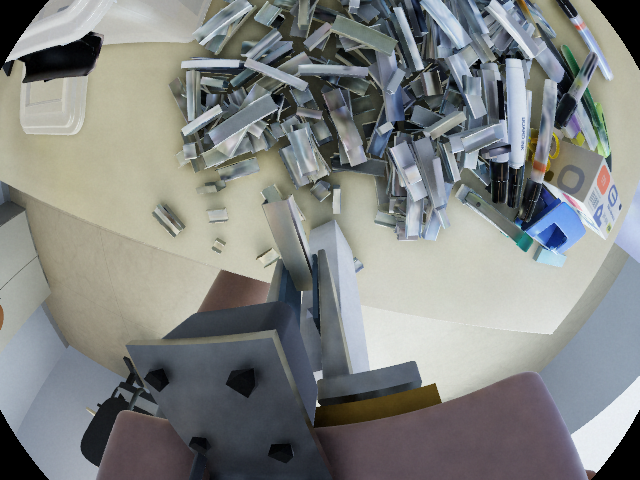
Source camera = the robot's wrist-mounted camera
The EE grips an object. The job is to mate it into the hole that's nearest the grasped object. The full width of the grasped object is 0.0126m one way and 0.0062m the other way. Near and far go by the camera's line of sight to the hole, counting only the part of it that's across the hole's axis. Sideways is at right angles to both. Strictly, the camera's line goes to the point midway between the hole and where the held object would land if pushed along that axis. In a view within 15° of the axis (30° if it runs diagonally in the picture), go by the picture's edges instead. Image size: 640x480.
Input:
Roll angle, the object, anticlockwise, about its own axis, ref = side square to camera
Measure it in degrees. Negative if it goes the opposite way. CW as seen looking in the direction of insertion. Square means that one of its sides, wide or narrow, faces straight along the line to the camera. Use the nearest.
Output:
-26
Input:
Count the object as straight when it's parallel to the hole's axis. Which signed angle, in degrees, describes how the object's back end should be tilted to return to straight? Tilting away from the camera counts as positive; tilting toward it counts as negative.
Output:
+8°
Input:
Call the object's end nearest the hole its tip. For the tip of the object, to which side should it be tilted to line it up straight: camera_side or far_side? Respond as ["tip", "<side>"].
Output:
["tip", "camera_side"]
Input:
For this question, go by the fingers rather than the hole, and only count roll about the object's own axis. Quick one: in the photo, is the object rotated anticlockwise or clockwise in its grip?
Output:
It's rotated clockwise in its grip.
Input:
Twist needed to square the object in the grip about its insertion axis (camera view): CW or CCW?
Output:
CCW
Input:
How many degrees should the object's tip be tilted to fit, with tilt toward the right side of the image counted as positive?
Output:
11°
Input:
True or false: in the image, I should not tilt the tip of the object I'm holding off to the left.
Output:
True
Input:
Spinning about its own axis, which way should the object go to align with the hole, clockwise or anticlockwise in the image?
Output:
It should go anticlockwise.
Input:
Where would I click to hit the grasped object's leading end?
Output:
(307, 286)
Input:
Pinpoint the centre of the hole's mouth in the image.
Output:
(318, 309)
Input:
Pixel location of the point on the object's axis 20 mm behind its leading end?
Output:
(296, 255)
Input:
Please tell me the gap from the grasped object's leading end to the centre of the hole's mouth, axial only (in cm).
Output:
1.65 cm
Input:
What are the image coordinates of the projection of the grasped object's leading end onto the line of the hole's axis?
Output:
(303, 289)
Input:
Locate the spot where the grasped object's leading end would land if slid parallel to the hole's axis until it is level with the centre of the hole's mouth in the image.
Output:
(322, 307)
